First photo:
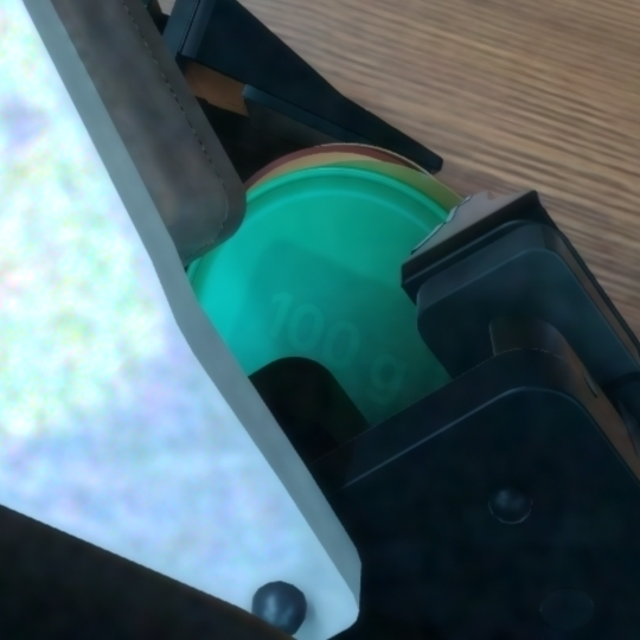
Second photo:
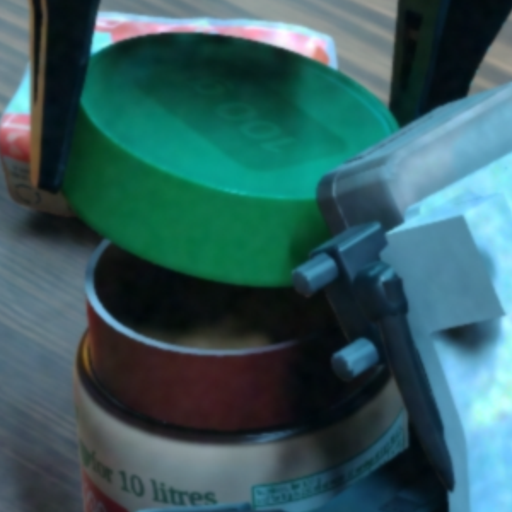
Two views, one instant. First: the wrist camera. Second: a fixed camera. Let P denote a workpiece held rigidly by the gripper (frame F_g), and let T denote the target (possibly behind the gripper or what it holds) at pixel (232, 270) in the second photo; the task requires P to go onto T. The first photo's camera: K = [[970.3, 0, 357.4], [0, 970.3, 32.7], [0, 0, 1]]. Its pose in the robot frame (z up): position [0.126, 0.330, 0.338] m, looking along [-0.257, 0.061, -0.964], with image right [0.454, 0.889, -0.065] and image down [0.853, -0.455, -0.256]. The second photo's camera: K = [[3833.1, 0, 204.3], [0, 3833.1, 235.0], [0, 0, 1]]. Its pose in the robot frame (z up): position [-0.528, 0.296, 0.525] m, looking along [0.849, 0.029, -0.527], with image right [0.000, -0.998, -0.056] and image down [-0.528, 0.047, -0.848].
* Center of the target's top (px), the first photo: (334, 277)
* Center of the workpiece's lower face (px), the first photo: (362, 323)
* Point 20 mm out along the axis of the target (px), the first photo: (325, 275)
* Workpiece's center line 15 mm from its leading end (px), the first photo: (341, 337)
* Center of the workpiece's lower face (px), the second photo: (221, 197)
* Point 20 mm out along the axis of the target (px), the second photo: (227, 184)
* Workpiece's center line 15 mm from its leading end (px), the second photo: (236, 132)
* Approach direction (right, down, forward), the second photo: [0.06, 0.85, 0.53]
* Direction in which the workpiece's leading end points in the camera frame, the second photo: [-0.20, 0.85, 0.49]
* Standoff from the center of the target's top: 10 mm
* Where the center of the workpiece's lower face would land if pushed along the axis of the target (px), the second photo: (223, 239)
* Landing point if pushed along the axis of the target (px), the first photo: (364, 321)

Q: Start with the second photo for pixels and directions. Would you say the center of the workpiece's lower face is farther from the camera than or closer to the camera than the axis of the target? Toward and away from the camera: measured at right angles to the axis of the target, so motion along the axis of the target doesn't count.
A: Farther

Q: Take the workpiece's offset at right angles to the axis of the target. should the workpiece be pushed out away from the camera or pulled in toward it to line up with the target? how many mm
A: pulled in toward the camera, 12 mm

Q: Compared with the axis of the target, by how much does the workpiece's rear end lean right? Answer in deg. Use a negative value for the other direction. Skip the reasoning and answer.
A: 14.8

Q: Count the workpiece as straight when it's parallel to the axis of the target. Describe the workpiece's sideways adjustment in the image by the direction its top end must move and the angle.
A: Left, 14.8°

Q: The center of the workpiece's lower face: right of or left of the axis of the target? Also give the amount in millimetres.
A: Left, 1 mm

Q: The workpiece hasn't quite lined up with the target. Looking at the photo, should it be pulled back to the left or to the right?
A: It should be pulled back to the right.

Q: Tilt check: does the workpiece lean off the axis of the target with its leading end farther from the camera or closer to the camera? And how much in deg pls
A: Closer, 1.8°

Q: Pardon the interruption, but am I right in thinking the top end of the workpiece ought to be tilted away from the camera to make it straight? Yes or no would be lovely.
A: No
